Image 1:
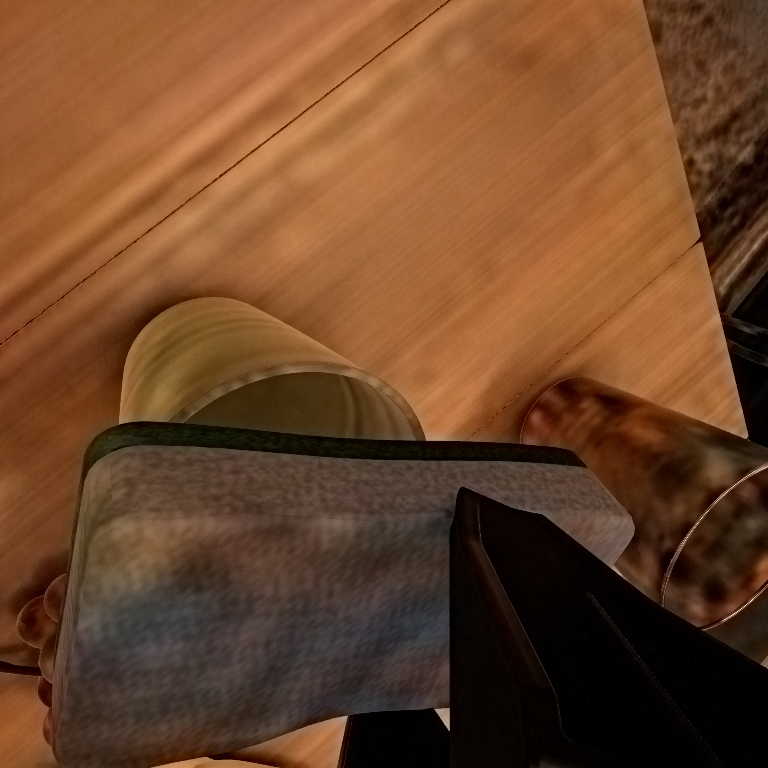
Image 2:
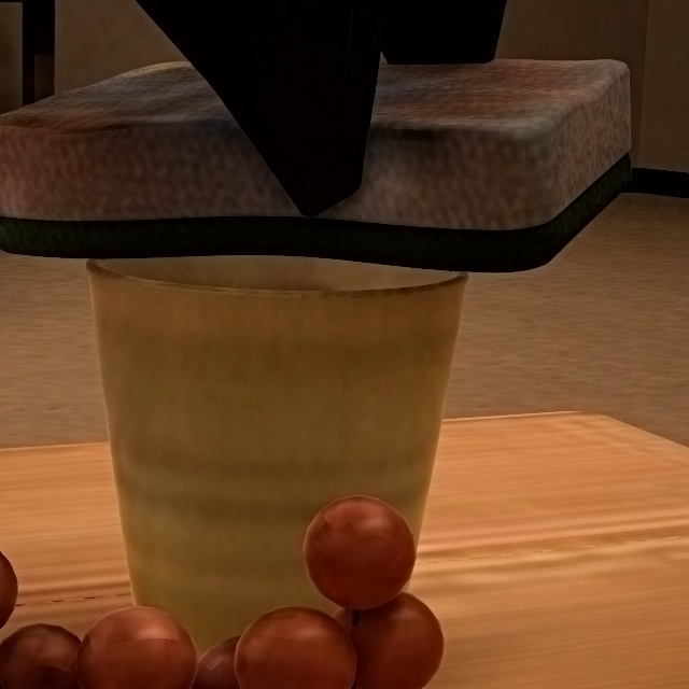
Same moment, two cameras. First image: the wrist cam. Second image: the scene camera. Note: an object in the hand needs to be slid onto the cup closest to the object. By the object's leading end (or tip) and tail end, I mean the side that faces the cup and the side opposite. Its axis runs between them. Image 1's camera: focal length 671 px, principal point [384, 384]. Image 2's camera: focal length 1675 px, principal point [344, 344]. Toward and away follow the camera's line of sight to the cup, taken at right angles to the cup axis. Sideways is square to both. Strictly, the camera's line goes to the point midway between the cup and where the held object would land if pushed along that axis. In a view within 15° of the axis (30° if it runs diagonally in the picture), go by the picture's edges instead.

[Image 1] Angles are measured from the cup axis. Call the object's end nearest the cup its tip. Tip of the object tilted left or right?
Right

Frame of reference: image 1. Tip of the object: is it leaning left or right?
Right.

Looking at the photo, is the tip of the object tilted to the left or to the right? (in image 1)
To the right.

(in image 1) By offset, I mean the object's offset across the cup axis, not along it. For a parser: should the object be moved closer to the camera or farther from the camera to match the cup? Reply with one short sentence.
It should be moved closer to the camera.

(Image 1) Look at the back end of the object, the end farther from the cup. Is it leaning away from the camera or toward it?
Away

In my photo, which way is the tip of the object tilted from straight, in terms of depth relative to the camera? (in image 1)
Toward the camera

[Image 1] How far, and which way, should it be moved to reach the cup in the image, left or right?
5.3 mm left

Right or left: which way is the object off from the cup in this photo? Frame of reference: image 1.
It's off to the right.

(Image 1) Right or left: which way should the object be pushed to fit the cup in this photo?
It should be pushed to the left.
